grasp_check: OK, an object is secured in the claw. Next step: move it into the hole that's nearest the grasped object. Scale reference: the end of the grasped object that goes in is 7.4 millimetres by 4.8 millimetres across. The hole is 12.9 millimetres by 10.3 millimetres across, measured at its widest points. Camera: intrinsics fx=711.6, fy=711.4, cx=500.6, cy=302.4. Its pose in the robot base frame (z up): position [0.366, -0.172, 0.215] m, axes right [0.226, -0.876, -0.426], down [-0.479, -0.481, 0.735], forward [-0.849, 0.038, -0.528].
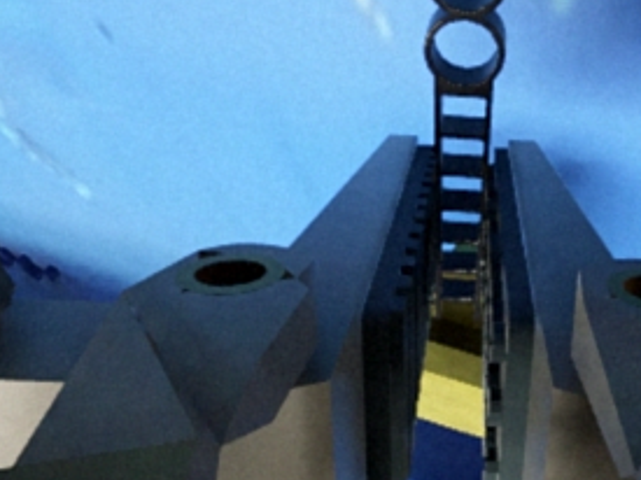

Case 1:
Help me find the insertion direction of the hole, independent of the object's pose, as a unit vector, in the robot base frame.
[-0.97, -0.07, -0.21]

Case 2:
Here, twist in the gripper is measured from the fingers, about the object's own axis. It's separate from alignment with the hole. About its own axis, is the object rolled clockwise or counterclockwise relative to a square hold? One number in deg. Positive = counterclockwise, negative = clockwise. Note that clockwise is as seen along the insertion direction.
-2.2

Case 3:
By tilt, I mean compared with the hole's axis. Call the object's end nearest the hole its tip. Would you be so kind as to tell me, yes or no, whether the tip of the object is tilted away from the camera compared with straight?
No

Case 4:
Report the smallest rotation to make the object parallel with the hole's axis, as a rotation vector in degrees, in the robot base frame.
[4, -21, -10]

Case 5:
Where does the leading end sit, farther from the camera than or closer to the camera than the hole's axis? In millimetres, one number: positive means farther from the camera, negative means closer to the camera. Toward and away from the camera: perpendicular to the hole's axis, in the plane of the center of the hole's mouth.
0

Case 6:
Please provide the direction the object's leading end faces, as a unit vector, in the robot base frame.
[-0.95, -0.25, 0.16]

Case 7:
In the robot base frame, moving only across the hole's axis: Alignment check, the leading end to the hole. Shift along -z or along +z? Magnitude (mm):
+z, 1 mm

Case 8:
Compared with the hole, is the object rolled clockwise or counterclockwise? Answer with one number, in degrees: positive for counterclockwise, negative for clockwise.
13.7

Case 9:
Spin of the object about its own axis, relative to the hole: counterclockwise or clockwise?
Counterclockwise

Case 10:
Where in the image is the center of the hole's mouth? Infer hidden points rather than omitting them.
[456, 319]

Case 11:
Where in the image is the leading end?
[458, 309]

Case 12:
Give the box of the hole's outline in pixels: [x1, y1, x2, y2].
[410, 281, 500, 358]

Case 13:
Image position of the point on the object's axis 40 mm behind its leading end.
[464, 89]

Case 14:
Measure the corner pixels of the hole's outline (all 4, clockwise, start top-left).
[429, 281], [500, 303], [483, 358], [410, 335]

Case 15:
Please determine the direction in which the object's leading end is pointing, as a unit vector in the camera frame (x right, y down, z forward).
[-0.06, 0.70, 0.71]

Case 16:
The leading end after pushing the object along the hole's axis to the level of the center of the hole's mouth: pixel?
[457, 316]
